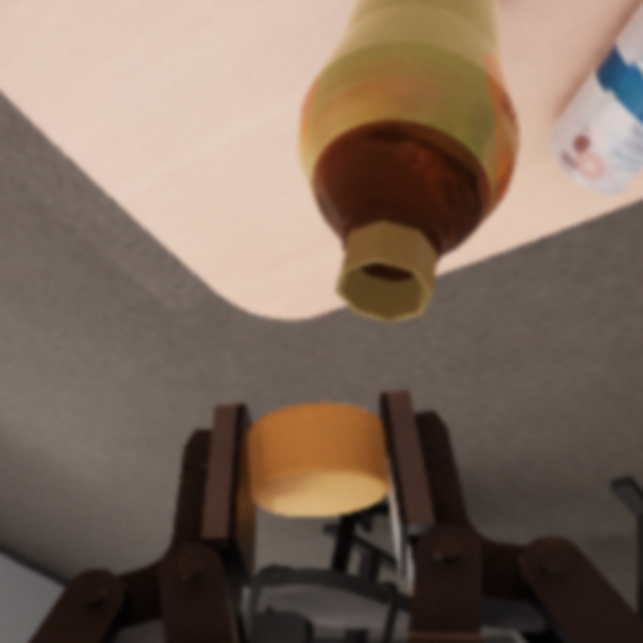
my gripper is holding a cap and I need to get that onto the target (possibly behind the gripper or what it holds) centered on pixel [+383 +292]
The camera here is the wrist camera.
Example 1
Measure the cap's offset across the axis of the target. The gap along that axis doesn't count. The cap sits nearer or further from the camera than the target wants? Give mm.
Further, 5.4 mm.

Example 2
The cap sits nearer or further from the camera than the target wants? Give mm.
Further, 5.4 mm.

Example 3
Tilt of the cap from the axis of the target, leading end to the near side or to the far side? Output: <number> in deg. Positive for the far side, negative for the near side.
-1

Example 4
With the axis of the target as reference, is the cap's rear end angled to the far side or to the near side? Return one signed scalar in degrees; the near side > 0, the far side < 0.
-1

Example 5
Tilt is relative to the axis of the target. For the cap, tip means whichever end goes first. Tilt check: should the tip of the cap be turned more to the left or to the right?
right

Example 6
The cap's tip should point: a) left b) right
b

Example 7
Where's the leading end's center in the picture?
(315, 431)

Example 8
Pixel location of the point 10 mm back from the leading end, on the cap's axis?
(318, 471)

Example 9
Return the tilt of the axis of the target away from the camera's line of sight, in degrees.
51

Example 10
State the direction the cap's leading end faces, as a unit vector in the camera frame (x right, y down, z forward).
[-0.06, -0.70, 0.71]

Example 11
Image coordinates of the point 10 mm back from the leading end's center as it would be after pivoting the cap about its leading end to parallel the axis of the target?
(306, 469)

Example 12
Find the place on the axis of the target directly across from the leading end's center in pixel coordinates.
(357, 429)

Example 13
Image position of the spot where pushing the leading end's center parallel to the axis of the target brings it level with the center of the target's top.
(346, 297)

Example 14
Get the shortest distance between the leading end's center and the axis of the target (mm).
10.6
